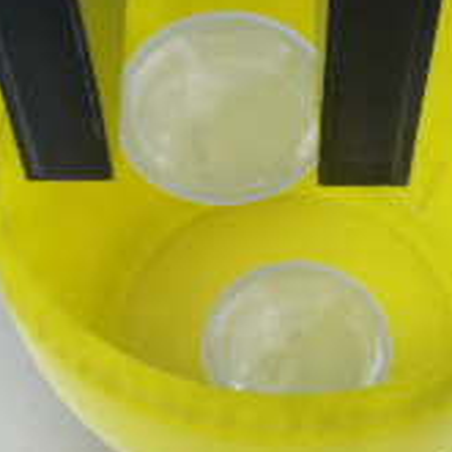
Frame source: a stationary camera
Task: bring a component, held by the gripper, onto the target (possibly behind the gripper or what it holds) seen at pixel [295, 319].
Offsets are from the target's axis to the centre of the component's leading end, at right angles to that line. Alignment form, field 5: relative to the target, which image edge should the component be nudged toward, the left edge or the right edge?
Right edge

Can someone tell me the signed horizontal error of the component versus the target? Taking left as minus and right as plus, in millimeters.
-5.9 mm

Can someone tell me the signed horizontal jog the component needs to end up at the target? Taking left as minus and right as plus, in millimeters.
+5.9 mm

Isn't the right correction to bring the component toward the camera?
No

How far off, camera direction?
1.9 mm too close to the camera.

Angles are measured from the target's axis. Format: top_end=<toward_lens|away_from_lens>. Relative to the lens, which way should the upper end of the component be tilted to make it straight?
top_end=toward_lens

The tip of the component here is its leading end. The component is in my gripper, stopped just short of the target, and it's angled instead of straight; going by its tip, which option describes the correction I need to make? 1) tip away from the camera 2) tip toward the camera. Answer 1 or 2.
1
